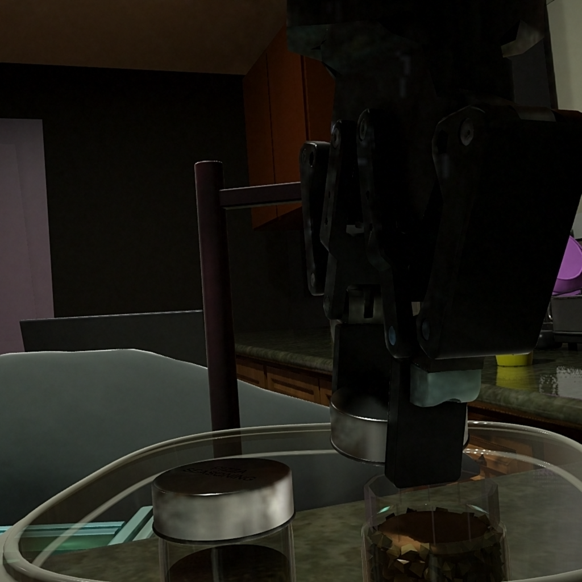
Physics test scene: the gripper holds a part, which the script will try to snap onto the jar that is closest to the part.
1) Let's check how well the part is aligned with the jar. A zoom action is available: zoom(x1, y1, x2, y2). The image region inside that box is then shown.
zoom(290, 322, 550, 582)
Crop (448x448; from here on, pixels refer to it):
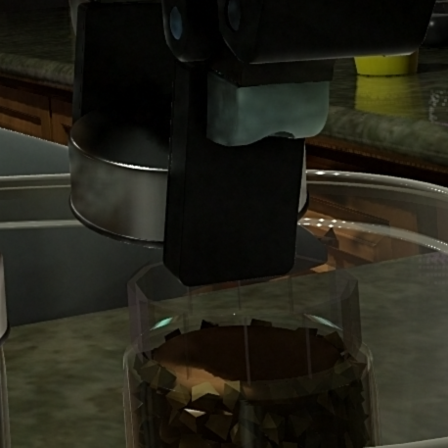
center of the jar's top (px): (239, 279)
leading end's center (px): (187, 200)
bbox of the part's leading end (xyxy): [69, 156, 310, 253]
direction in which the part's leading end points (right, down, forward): [0.08, 0.98, 0.18]
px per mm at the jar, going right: 6.1
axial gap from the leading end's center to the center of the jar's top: 9 mm
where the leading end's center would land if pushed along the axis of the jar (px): (190, 246)

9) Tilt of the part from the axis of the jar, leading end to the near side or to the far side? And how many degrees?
far side, 11°

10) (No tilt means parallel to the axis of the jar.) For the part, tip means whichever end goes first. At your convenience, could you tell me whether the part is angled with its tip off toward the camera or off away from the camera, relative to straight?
Away

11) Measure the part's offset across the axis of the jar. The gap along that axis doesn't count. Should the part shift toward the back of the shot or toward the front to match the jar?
Toward the front

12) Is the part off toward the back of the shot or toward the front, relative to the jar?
Toward the back

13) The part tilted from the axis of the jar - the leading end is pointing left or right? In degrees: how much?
left, 1°

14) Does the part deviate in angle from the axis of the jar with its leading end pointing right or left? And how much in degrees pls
left, 1°
